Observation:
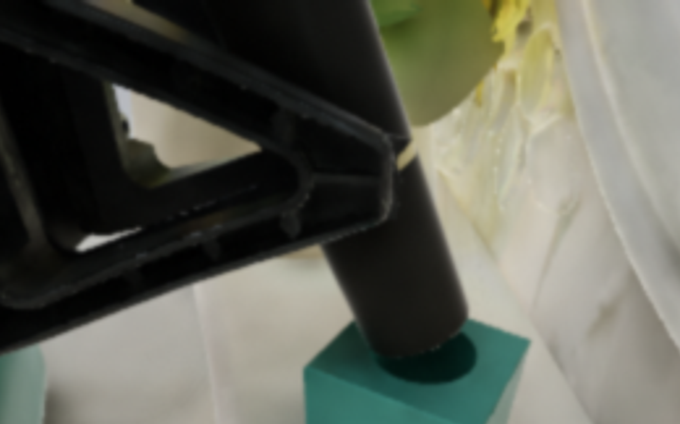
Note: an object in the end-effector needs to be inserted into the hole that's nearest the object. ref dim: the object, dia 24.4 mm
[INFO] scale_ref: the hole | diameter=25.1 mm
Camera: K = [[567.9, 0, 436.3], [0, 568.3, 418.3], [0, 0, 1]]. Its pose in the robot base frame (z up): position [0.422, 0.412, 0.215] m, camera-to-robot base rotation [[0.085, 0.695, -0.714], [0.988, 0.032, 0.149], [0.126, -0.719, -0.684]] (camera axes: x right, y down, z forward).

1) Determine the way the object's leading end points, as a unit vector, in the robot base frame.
[0.08, 0.42, -0.90]
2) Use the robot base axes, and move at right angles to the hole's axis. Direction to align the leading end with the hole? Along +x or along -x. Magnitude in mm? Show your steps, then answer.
Move right ≈ 2.0 mm, along [0.14, 0.99, 0.00]
Move farther from the camera ≈ -0.6 mm, along [-0.99, 0.14, 0.00]
x: 2.0 × 0.14 + -0.6 × -0.99 = 0.9 mm
So: 0.9 mm +x
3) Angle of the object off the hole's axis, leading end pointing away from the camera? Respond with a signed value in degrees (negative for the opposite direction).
-1
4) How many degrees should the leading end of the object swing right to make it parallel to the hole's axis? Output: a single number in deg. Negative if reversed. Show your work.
Leading end at (417, 325)
50 mm back along its center line: (320, 83)
If it were straight, that would be at (449, 72)
The difference has a component of 129.5 px left
At about 6.01 px/mm, that's 129.5 / 6.01 = 21.5 mm
Its rear end leans asin(21.5 / 50) = 25° that way, so its leading end points right
So: -25
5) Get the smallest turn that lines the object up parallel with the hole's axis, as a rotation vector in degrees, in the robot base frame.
[-25, 5, 0]
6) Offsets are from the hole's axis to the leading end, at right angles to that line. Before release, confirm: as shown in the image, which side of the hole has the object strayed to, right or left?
Left
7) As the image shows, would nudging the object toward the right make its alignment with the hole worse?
No
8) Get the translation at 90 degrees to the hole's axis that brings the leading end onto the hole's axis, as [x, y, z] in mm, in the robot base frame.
[0.9, 1.9, 0.0]
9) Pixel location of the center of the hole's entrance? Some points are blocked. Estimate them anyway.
(423, 348)
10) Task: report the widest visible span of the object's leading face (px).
109
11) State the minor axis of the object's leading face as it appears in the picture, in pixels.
54
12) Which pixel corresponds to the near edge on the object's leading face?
(412, 357)
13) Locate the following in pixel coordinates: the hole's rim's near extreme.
(419, 383)
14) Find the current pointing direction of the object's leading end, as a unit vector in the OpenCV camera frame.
[0.31, 0.72, 0.62]
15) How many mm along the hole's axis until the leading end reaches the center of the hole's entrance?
5.9 mm
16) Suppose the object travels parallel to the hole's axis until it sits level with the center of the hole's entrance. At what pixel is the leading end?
(415, 346)
